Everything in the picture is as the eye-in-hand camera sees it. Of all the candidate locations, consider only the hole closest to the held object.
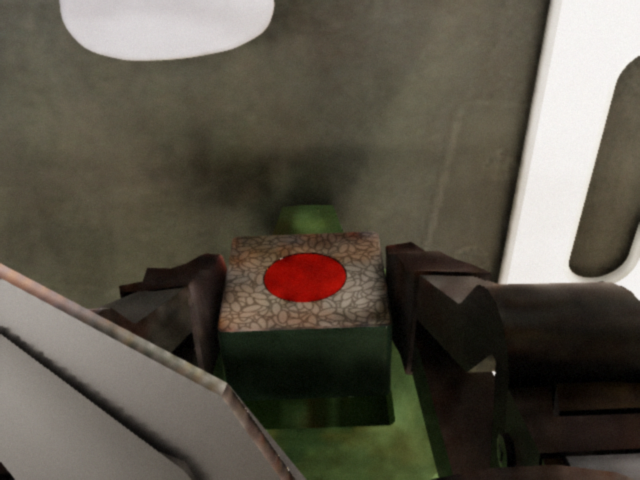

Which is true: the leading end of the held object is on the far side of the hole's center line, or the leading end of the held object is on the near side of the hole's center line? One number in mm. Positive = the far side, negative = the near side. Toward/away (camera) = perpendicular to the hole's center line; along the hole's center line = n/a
4.3
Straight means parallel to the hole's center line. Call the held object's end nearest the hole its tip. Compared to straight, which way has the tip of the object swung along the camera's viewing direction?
Toward the camera
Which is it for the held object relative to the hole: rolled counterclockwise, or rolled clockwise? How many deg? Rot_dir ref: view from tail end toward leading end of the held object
0 deg
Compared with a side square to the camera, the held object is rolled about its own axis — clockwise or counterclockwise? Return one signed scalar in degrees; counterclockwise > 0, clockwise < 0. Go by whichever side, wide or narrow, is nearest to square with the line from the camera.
-2
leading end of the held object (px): [309, 344]
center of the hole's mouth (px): [309, 363]
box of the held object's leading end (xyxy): [227, 296, 391, 403]
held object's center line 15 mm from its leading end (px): [306, 295]
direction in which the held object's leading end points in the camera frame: [0.04, 0.84, 0.54]
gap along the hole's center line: 2.0 mm
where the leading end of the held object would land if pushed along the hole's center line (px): [309, 350]
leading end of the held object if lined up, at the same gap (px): [309, 358]
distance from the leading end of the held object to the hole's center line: 4.3 mm
